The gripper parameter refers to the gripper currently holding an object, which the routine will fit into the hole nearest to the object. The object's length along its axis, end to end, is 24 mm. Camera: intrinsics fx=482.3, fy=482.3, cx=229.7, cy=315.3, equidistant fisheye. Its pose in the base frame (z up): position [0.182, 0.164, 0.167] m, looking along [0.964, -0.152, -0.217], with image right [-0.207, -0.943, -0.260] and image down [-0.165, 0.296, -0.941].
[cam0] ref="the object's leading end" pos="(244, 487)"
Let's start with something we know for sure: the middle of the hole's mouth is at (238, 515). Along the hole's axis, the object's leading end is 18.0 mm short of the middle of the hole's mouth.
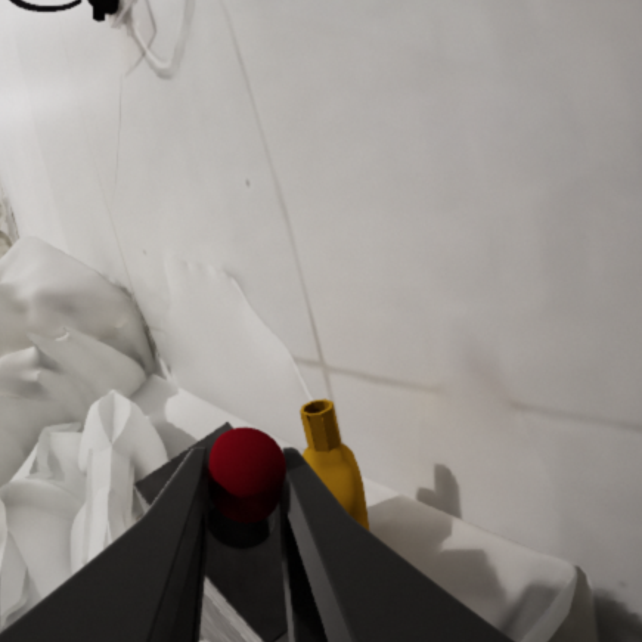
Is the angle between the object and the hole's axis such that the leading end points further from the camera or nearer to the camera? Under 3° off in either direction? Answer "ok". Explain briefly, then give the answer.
If it were straight, the object would be seen about 22° from end-on
It's seen about 14° from end-on
Its tail end leans 22 - 14 = 8° nearer to the camera, so its leading end points further from the camera
Answer: further
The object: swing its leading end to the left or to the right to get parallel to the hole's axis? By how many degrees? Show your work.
Leading end at (244, 487)
20 mm back along its center line: (254, 466)
If it were straight, that would be at (249, 452)
The difference has a component of 6.8 px to the right
At about 4.93 px/mm, that's 6.8 / 4.93 = 1.4 mm
Its tail end leans asin(1.4 / 20) = 4° that way, so its leading end points to the left
Answer: 4° right
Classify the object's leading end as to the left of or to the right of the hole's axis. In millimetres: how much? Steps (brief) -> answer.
Leading end at (244, 487), hole at (238, 515)
Gap along the axis ≈ 18.0 mm
Pushed straight in, it lands at (240, 511)
Its miss has a component of 0.9 px to the right
Scale that way ≈ 3.68 px/mm
Offset = 0.9 / 3.68 = 0.2 mm
Answer: 0.2 mm right
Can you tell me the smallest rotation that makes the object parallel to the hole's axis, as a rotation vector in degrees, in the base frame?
[0, 9, 1]
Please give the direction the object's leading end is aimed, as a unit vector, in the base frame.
[0.73, 0.11, -0.67]
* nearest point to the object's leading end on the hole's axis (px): (242, 492)
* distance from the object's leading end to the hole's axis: 1.4 mm
